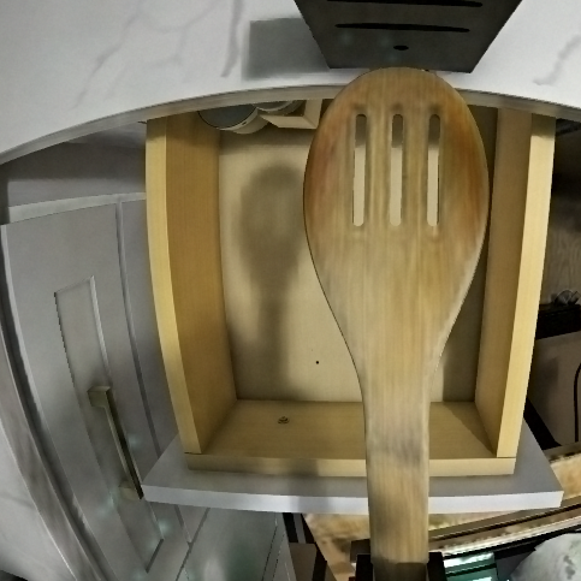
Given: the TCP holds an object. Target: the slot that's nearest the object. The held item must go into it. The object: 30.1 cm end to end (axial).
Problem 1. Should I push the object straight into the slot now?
Not yet. Tilt the object's rear end 10 degrees farther from the camera, pivoting on its leading end. Then guide it straight in.
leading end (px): (400, 67)
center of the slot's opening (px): (402, 27)
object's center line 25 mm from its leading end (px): (398, 130)

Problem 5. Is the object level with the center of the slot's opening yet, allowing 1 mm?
no
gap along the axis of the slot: 16 mm
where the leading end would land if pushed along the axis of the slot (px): (403, 27)
